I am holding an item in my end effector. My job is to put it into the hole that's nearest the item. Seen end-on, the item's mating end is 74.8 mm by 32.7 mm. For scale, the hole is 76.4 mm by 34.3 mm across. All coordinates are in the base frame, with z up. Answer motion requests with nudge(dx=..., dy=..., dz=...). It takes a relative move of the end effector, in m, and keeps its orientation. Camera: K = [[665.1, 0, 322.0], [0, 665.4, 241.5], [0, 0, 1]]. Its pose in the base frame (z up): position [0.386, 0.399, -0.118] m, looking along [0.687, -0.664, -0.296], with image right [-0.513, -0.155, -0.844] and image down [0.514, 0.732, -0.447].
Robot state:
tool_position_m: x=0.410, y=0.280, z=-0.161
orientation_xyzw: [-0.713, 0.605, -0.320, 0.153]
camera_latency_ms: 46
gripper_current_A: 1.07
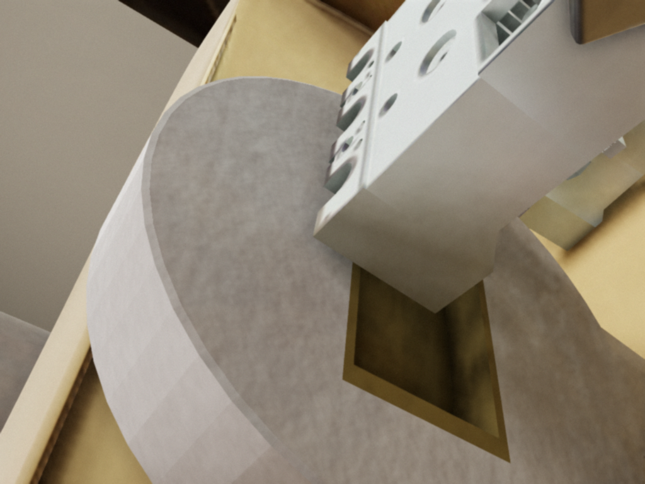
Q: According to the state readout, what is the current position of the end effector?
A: x=0.410, y=0.280, z=-0.161
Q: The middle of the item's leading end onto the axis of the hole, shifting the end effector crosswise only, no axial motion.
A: nudge(dx=-0.004, dy=0.023, dz=-0.014)
